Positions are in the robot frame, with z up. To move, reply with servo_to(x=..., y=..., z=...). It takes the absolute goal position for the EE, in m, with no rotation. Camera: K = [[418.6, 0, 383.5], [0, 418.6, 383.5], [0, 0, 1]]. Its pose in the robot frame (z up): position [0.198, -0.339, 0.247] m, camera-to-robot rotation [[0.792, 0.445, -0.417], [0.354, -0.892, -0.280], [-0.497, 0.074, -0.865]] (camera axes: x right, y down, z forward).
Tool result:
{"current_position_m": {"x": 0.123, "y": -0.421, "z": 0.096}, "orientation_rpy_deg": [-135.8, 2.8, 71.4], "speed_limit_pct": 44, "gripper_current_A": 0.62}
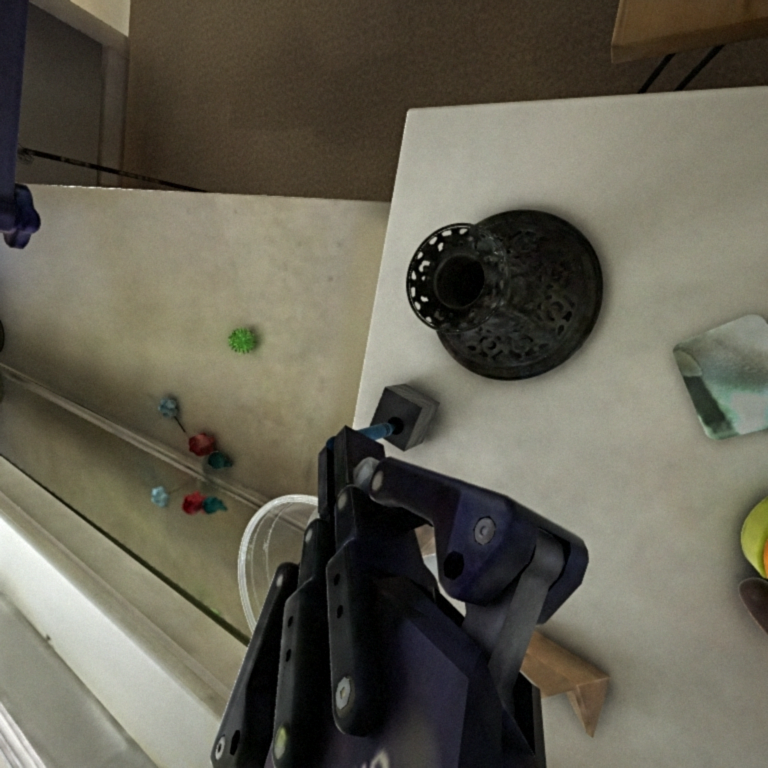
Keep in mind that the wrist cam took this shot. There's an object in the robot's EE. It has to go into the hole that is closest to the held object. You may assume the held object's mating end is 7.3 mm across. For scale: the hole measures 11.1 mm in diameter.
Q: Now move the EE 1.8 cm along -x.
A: servo_to(x=0.105, y=-0.421, z=0.096)

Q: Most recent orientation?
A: [-135.8, 2.8, 71.4]

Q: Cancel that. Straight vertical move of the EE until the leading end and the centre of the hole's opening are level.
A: servo_to(x=0.123, y=-0.421, z=0.096)
